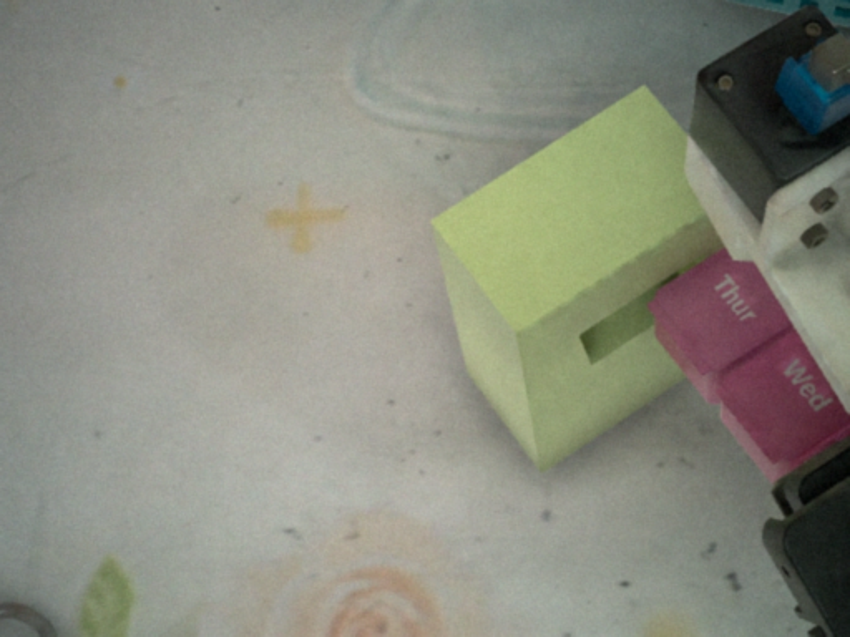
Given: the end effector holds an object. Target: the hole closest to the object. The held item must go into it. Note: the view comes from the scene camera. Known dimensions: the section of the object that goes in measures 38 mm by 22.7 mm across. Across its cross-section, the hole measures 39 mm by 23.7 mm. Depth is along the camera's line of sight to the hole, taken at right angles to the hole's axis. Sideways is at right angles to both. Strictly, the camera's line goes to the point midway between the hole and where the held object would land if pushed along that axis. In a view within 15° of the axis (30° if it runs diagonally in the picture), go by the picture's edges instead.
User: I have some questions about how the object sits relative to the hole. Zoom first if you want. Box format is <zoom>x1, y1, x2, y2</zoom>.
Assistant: <zoom>390, 80, 850, 540</zoom>
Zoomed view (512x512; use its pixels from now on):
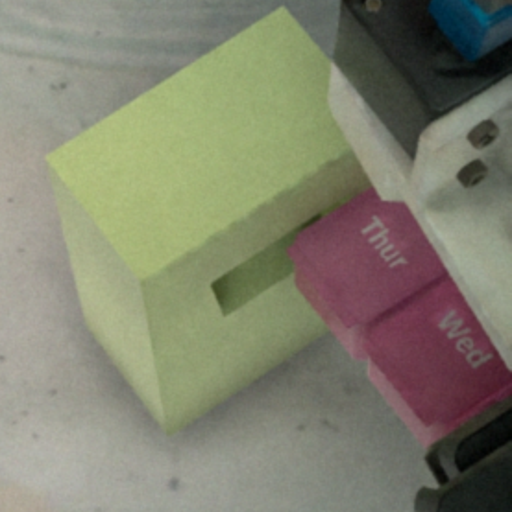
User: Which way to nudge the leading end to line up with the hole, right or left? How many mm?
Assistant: 17 mm left
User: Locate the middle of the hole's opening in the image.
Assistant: (281, 258)
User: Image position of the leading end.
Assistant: (347, 221)
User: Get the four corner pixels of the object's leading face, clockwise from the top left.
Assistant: (290, 236), (405, 162), (401, 207), (290, 278)
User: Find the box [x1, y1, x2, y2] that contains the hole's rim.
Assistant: [210, 194, 349, 313]
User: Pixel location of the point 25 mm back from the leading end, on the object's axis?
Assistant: (412, 300)
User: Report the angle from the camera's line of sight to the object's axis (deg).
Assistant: 69
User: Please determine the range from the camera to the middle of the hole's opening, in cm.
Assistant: 50.1 cm
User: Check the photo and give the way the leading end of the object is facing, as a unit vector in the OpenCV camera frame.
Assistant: [-0.54, -0.73, 0.42]
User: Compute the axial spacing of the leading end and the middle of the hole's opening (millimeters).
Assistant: 1
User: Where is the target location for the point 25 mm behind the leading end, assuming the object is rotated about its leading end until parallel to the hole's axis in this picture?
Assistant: (412, 301)
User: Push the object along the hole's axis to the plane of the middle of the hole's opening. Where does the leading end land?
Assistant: (346, 220)
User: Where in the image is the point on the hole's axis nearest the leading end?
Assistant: (282, 260)
